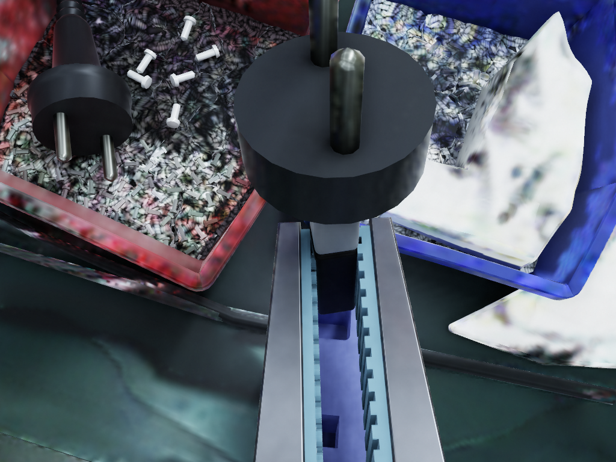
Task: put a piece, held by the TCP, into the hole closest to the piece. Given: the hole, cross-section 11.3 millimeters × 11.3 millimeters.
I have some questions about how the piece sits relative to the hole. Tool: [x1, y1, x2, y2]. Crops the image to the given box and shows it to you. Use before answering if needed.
[200, 200, 410, 410]
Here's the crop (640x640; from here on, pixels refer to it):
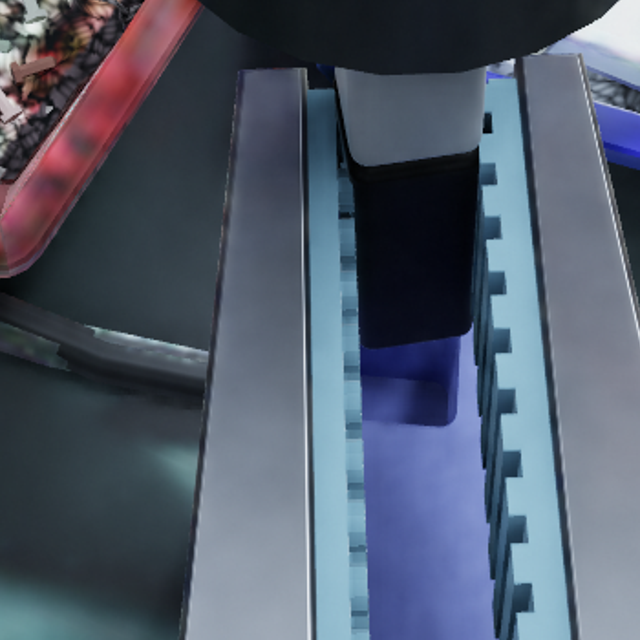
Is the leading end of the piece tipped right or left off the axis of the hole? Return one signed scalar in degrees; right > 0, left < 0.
+4
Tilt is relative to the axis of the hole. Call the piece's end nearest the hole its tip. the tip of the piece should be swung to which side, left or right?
left
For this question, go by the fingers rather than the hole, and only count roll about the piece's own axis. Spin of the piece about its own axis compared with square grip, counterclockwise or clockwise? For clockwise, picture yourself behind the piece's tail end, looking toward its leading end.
Counterclockwise
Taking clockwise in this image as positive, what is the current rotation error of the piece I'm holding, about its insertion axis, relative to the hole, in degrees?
-13°
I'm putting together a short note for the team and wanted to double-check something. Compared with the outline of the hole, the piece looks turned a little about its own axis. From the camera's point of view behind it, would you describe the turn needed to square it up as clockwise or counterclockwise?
Clockwise
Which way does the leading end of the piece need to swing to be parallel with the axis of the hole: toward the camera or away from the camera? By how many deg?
Toward, 4 deg
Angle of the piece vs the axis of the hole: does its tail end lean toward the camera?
Yes
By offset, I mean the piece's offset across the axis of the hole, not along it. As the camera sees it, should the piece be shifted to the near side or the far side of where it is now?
the far side
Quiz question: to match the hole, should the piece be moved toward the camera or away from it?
Away from it
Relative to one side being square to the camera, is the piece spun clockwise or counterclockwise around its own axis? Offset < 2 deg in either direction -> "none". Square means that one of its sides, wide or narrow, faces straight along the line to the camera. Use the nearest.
Counterclockwise
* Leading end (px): (407, 295)
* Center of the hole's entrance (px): (396, 366)
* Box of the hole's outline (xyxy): [328, 306, 461, 428]
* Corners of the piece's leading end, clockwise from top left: (340, 253), (453, 236), (476, 339), (358, 357)
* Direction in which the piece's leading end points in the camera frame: [0.03, 0.55, 0.83]
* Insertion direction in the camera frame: [-0.04, 0.60, 0.80]
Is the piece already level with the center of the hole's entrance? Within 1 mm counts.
No
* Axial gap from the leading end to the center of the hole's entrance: 17 mm
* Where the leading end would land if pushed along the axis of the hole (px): (392, 396)
